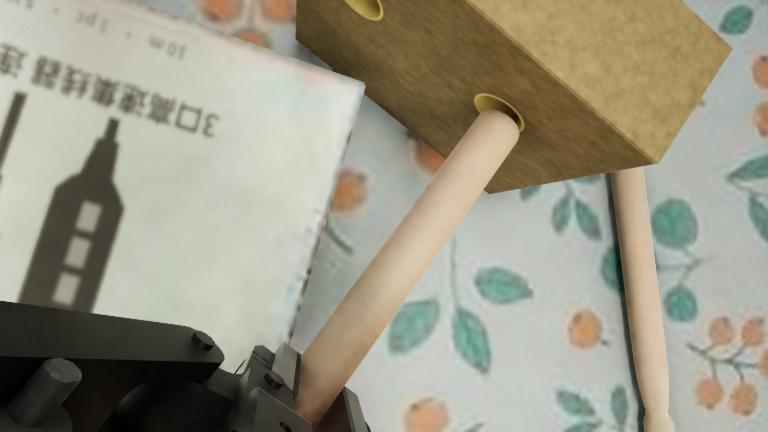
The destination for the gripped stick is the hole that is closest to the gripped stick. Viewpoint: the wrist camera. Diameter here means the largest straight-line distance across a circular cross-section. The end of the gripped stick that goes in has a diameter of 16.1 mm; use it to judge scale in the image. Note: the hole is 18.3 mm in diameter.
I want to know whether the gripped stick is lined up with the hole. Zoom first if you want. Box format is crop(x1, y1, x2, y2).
crop(420, 80, 580, 240)
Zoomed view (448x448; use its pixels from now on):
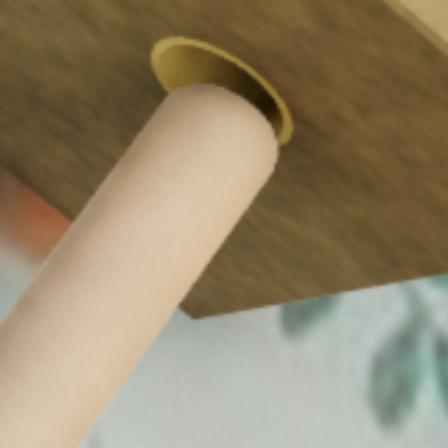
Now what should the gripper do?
Swing the gripped stick's tail end 4 deg farther from the camera, pivoting on its leading end. Move the gripped stick 3 mm left and 2 mm farther from the camera. Then push it straight in.
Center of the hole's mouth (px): (220, 93)
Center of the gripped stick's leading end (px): (235, 111)
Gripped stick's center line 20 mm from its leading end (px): (148, 231)
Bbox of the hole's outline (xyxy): [159, 44, 283, 140]
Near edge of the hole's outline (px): (239, 66)
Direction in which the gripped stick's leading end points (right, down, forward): [0.59, -0.78, 0.21]
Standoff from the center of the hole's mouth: 2 mm
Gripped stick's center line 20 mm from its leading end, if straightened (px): (146, 235)
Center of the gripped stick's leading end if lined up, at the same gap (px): (212, 104)
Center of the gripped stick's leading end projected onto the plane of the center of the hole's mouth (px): (243, 100)
